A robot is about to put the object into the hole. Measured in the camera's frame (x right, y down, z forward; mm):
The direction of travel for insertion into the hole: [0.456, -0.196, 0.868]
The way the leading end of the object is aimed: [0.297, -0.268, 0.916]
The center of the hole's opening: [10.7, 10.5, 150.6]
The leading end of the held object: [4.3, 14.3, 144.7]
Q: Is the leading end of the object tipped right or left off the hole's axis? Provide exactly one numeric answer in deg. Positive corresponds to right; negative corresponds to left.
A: -10

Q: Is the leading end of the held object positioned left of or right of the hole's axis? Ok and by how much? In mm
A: 2.7 mm left

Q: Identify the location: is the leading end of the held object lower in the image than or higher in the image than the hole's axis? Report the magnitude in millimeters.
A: 2.4 mm lower

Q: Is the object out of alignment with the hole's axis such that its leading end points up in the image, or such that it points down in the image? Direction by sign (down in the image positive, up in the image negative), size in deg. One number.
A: -3
